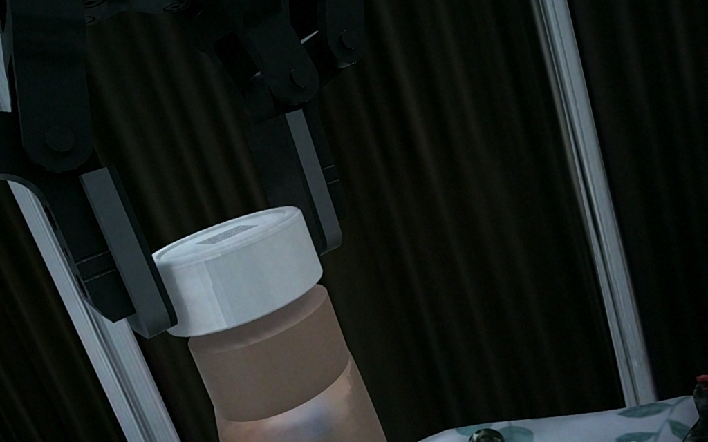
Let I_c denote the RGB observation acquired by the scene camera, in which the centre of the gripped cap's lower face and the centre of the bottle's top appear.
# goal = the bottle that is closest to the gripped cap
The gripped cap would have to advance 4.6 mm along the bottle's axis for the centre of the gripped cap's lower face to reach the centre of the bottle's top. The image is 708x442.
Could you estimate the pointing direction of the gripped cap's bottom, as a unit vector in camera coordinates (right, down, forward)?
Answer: [0.30, 0.93, 0.20]
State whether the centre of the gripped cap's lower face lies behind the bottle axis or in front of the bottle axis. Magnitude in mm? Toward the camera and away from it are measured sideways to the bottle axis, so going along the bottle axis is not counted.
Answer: 2.9 mm behind
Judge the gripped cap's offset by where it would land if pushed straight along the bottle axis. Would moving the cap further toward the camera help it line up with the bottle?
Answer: Yes
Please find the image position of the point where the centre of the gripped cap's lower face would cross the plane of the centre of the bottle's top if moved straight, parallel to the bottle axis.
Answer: [252, 313]
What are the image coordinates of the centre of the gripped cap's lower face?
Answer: [246, 297]
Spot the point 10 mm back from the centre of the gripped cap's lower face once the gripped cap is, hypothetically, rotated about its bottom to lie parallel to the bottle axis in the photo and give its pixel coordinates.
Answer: [232, 262]
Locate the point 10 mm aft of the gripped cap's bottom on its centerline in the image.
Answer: [233, 261]
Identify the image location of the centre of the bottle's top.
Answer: [258, 314]
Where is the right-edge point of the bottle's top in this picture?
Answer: [325, 286]
